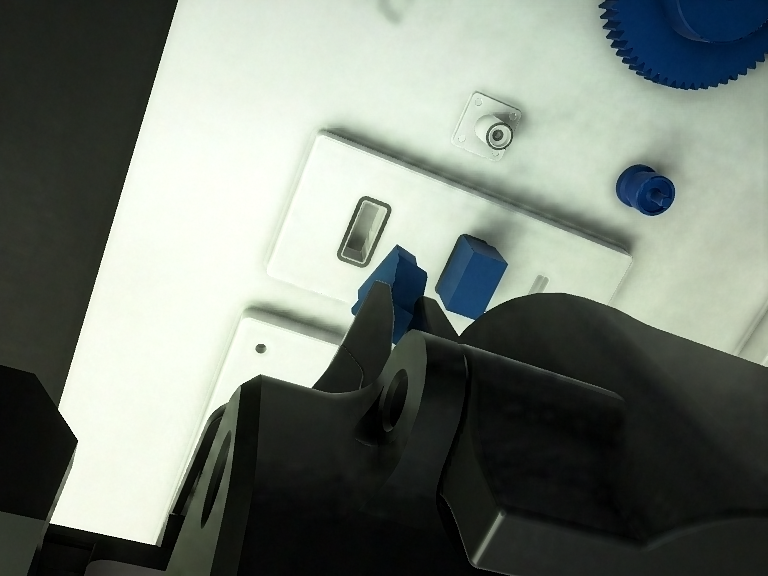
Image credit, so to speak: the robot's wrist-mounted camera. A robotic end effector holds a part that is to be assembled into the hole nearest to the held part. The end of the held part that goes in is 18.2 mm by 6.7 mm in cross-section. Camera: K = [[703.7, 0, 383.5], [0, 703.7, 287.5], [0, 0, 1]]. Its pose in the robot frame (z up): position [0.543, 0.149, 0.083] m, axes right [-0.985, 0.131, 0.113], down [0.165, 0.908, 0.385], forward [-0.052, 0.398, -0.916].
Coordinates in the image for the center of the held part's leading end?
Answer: (386, 273)
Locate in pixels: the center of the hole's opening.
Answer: (364, 232)
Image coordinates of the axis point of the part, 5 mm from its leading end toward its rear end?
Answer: (387, 282)
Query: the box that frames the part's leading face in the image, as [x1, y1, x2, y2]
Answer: [357, 243, 415, 302]
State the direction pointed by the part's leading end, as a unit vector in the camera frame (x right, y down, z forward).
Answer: [-0.06, -0.50, 0.87]
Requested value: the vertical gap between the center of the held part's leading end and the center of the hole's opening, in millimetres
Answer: 33.6
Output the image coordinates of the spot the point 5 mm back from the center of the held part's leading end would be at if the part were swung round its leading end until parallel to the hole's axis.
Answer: (388, 280)
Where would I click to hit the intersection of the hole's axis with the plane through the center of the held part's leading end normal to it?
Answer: (374, 270)
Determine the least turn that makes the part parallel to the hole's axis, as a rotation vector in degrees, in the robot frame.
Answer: [7, -4, 0]
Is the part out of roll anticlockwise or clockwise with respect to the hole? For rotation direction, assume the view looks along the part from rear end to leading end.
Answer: Clockwise
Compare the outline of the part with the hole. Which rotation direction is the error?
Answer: Clockwise
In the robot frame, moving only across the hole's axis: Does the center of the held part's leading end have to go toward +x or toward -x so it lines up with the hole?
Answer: +x
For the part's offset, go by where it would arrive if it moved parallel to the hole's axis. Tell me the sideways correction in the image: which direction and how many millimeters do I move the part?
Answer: Left, 2.9 mm
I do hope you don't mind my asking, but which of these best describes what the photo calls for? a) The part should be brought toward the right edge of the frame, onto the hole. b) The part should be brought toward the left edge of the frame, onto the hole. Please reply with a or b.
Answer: b
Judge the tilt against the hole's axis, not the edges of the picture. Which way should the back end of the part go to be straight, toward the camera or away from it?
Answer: Toward the camera, by 6°.
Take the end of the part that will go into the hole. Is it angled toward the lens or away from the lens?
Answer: Toward the lens
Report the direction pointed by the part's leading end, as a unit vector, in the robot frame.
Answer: [-0.07, -0.12, -0.99]
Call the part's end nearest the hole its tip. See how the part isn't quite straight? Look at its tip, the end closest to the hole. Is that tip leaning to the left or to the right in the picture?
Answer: Right
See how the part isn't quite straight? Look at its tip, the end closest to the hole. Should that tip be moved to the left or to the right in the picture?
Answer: Left
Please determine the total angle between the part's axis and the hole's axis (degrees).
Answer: 8
